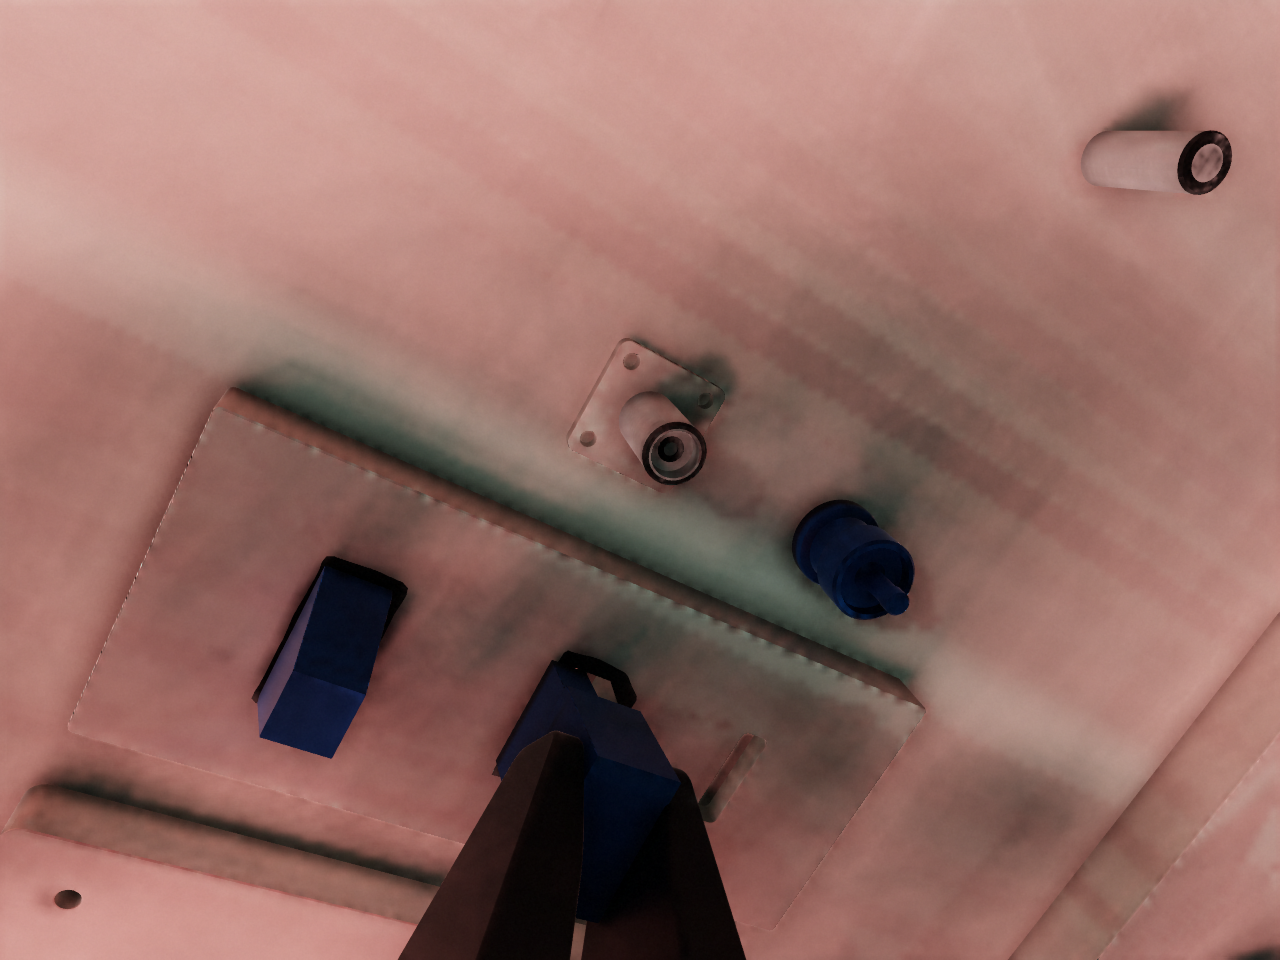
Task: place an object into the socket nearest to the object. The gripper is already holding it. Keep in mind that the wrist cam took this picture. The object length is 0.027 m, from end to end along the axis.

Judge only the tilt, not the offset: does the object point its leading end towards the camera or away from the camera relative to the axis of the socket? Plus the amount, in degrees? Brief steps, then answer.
Leading end at (549, 719)
20 mm back along its center line: (583, 805)
If it were straight, that would be at (570, 813)
The difference has a component of 3.3 px towards the camera
At about 6.27 px/mm, that's 3.3 / 6.27 = 0.5 mm
Its tail end leans asin(0.5 / 20) = 1° that way, so its leading end points away from the camera
So: 1 deg away
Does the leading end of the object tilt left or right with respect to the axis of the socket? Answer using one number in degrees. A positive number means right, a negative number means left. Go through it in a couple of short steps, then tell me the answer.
Leading end at (549, 719)
20 mm back along its center line: (583, 805)
If it were straight, that would be at (570, 813)
The difference has a component of 14.2 px right
At about 8.04 px/mm, that's 14.2 / 8.04 = 1.8 mm
Its tail end leans asin(1.8 / 20) = 5° that way, so its leading end points left
So: -5
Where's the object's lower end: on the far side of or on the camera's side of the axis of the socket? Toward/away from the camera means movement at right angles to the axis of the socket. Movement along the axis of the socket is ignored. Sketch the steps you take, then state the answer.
Leading end at (549, 719), socket at (571, 727)
Gap along the axis ≈ 1.0 mm
Pushed straight in, it lands at (549, 715)
Its miss has a component of 17.1 px towards the camera
Scale that way ≈ 5.6 px/mm
Offset = 17.1 / 5.6 = 3.1 mm
So: Camera's side
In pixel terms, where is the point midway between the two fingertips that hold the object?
(590, 757)
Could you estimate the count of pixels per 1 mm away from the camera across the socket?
5.5
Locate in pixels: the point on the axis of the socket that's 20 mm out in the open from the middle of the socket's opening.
(595, 820)
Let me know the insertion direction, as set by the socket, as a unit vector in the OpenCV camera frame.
[-0.22, -0.35, 0.91]
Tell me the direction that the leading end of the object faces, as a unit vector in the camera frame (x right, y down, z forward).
[-0.30, -0.30, 0.90]
